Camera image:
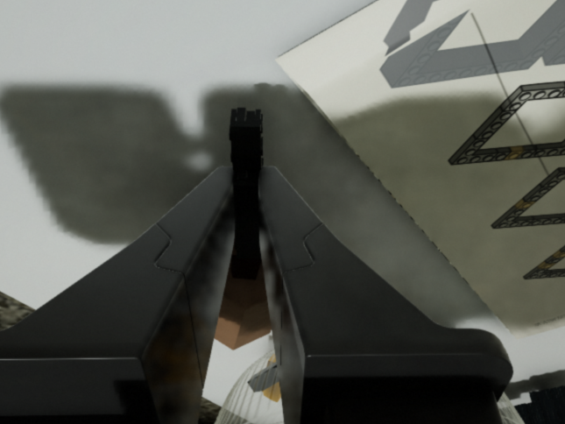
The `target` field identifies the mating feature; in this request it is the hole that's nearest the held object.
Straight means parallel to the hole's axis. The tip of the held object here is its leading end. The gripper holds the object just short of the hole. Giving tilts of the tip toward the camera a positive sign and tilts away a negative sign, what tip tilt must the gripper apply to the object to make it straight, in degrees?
-3°
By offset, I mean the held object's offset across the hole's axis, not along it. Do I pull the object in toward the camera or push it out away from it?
Pull it in toward the camera, 2 mm.
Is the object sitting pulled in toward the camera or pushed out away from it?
Pushed out away from the camera, 2 mm.
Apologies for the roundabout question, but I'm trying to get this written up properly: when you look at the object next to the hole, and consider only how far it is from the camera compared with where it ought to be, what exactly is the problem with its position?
It's too far from the camera
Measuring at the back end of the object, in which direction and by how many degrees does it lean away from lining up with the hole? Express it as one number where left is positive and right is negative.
+11°
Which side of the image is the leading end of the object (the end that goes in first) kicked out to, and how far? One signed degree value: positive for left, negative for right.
-11°
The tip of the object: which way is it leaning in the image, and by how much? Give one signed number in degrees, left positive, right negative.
-11°
